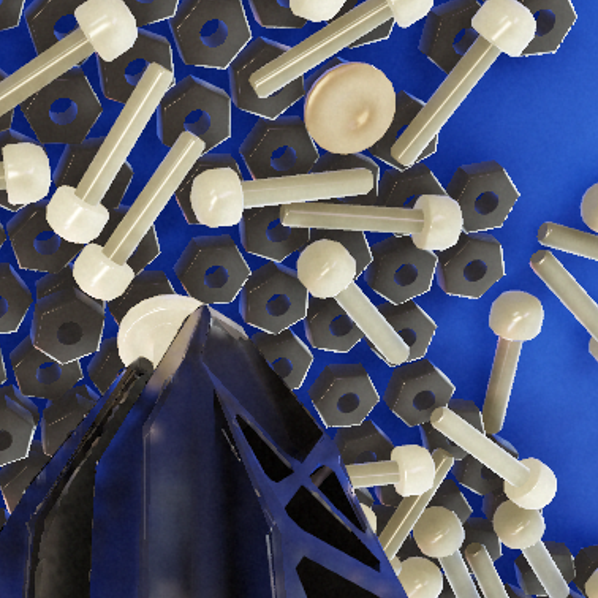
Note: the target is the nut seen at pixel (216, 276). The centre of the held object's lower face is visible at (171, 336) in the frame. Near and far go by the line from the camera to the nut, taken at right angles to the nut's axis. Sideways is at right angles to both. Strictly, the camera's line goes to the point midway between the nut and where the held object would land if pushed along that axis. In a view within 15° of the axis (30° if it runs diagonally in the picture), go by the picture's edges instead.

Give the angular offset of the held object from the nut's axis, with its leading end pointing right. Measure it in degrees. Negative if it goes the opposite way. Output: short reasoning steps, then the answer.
Leading end at (171, 336)
10 mm back along its center line: (170, 398)
If it were straight, that would be at (192, 384)
The difference has a component of 26.7 px left
At about 9.74 px/mm, that's 26.7 / 9.74 = 2.7 mm
Its tail end leans asin(2.7 / 10) = 16° that way, so its leading end points right
Answer: 16
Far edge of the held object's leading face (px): (192, 373)
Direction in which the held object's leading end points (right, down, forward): [0.04, -0.64, 0.77]
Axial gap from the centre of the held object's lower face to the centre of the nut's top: 7.2 mm
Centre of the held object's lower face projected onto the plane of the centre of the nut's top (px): (157, 305)
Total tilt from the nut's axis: 16°
